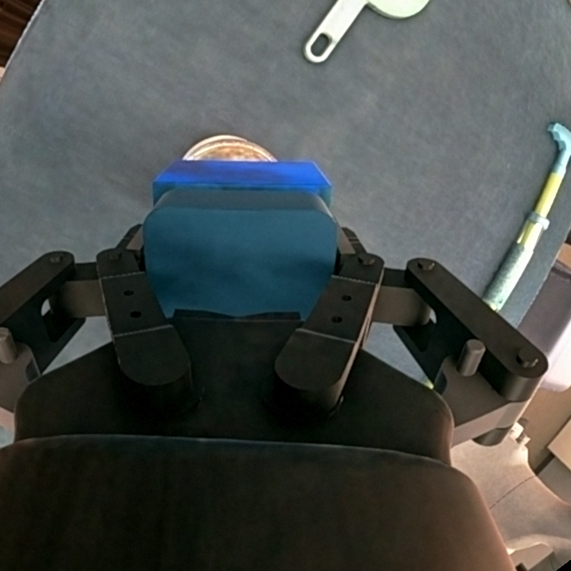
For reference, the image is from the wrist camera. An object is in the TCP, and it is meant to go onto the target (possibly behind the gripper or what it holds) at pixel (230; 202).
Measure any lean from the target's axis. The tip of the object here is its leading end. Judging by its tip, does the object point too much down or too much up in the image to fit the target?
up
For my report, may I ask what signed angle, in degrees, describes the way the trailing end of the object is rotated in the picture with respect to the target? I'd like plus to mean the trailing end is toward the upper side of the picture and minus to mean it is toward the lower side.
-3.7°
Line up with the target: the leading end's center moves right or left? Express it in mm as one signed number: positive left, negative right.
-1.3
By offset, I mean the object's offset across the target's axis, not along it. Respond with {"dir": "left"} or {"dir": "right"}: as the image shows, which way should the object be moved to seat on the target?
{"dir": "right"}
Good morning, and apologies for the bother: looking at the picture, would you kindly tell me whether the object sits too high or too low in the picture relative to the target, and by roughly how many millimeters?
Too high, by 8.5 mm
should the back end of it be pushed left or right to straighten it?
right
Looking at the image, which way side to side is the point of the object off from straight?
Right
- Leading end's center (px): (242, 227)
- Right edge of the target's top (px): (291, 200)
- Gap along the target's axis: 76.6 mm
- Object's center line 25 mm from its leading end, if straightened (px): (250, 247)
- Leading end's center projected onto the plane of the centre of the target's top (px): (228, 189)
